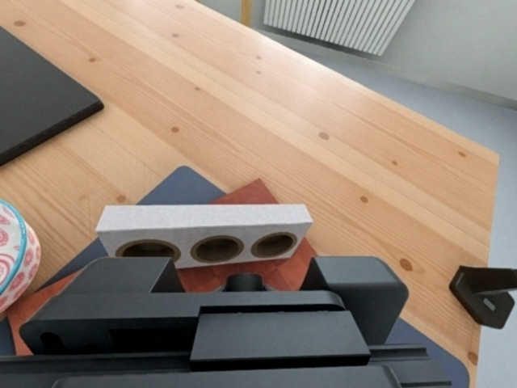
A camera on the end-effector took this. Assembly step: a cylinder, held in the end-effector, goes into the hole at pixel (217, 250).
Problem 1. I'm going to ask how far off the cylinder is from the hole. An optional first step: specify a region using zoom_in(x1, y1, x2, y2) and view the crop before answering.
zoom_in(140, 200, 300, 360)
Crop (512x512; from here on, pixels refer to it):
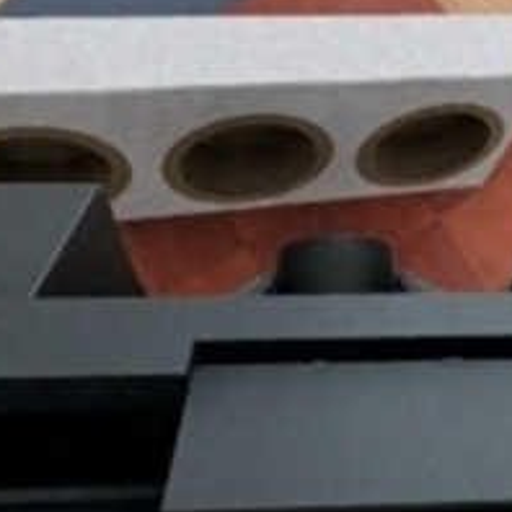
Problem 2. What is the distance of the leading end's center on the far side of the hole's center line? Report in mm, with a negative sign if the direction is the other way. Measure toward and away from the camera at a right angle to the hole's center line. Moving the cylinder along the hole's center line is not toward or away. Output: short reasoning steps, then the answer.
Leading end at (336, 252), hole at (250, 162)
Gap along the axis ≈ 23.2 mm
Pushed straight in, it lands at (322, 167)
Its miss has a component of 17.0 px farther from the camera
Scale that way ≈ 1.93 px/mm
Offset = 17.0 / 1.93 = 8.8 mm
=> 8.8
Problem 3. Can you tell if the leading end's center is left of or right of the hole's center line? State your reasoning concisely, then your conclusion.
Leading end at (336, 252), hole at (250, 162)
Gap along the axis ≈ 23.2 mm
Pushed straight in, it lands at (322, 167)
Its miss has a component of 71.0 px right
Scale that way ≈ 3.9 px/mm
Offset = 71.0 / 3.9 = 18.2 mm
=> right
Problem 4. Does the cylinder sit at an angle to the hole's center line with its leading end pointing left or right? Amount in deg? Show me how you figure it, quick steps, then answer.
Leading end at (336, 252)
10 mm back along its center line: (336, 297)
If it were straight, that would be at (343, 295)
The difference has a component of 7.6 px left
At about 4.33 px/mm, that's 7.6 / 4.33 = 1.8 mm
Its rear end leans asin(1.8 / 10) = 10° that way, so its leading end points right
=> right, 10°
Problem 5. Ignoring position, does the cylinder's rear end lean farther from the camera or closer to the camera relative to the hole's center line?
farther
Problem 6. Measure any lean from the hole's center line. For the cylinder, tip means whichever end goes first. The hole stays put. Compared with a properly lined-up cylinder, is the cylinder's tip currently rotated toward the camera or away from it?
The tip is rotated 6° toward the camera.
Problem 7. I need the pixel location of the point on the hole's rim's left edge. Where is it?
(179, 174)
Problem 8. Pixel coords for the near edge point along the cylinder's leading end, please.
(336, 234)
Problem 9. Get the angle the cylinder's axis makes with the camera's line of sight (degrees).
74°
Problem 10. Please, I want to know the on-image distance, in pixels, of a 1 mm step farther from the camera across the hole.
2.0
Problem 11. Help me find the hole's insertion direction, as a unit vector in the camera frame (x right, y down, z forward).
[-0.21, -0.70, 0.68]
